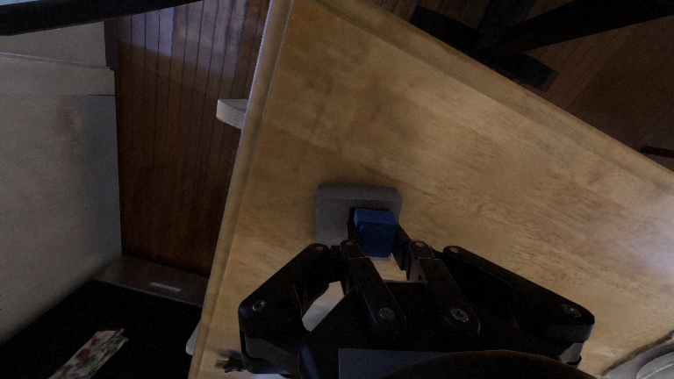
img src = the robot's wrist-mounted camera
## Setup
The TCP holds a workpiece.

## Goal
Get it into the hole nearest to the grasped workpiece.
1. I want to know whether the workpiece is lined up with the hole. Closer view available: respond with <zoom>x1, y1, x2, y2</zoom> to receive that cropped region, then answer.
<zoom>330, 170, 430, 270</zoom>
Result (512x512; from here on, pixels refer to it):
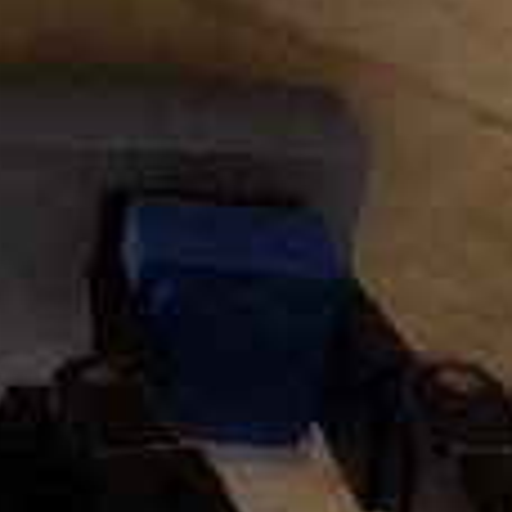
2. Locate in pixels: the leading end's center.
(208, 284)
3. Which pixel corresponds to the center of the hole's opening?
(191, 277)
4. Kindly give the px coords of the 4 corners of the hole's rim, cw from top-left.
(103, 191), (300, 200), (272, 357), (90, 348)
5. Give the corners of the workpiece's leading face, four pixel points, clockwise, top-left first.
(130, 193), (321, 213), (281, 368), (103, 350)
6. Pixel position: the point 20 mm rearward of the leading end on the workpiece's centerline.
(228, 359)
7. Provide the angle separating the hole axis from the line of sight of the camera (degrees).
36°
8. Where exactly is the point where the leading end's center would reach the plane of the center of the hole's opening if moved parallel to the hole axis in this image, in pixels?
(204, 264)
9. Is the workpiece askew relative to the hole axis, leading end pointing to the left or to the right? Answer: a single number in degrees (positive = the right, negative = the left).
-1
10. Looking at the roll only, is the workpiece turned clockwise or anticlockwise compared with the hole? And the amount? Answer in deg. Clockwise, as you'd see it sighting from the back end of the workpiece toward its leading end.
Clockwise, 4°
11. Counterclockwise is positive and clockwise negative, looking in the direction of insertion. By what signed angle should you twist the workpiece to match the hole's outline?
+4°
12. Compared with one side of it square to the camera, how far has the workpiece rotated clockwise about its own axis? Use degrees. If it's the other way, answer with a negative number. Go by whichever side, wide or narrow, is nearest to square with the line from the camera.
22
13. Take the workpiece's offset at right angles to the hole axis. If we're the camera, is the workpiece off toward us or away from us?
toward us
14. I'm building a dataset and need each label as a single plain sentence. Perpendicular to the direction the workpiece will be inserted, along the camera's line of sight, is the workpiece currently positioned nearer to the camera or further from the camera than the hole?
It is positioned nearer to the camera.
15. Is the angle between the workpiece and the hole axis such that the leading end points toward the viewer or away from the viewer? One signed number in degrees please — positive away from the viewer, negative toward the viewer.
1
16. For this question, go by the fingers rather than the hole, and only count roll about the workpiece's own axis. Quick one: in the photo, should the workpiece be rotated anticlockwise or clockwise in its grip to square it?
It should be rotated anticlockwise in its grip.
